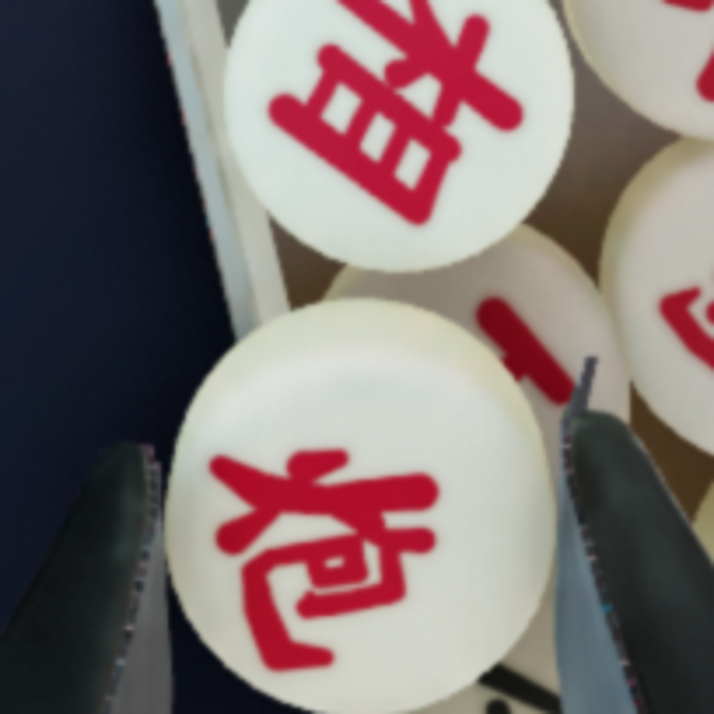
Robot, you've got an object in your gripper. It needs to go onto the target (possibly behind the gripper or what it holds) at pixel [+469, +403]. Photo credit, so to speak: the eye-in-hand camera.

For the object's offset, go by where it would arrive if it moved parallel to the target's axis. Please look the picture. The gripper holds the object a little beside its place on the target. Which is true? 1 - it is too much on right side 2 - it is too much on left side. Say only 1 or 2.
2
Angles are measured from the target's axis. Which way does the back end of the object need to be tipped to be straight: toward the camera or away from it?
The back end needs to be tipped toward the camera.
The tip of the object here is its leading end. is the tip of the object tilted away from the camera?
no
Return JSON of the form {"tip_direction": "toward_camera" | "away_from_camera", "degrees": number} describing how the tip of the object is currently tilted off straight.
{"tip_direction": "toward_camera", "degrees": 8.7}
